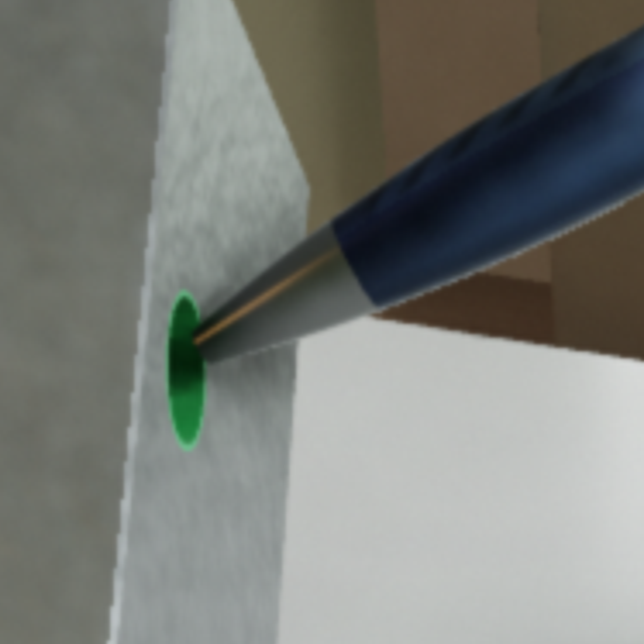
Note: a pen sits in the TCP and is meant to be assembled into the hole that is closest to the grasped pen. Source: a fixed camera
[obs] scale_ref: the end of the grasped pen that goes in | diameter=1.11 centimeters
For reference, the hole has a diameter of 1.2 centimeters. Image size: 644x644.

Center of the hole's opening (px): [186, 370]
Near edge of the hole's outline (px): [167, 371]
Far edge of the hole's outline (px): [204, 370]
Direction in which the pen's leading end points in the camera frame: [-0.86, 0.46, 0.23]

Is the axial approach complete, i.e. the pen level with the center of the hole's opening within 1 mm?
Yes
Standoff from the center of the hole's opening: 0.0009 m
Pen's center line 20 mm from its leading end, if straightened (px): [446, 341]

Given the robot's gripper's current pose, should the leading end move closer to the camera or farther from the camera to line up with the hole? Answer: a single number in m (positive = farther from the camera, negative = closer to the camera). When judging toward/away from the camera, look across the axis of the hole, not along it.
-0.0015

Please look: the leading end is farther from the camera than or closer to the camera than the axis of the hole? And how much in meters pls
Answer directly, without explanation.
0.0015 m farther

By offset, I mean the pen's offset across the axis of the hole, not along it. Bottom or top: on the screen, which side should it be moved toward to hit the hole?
bottom

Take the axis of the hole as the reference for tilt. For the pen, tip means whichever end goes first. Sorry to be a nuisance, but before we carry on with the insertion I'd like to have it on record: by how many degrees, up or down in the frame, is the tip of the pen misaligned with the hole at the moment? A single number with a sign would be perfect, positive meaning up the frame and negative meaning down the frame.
-26.3°

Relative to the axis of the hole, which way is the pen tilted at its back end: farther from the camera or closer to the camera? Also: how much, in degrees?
0.7° farther

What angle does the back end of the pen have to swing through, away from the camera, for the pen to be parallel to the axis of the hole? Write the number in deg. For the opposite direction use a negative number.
-0.7
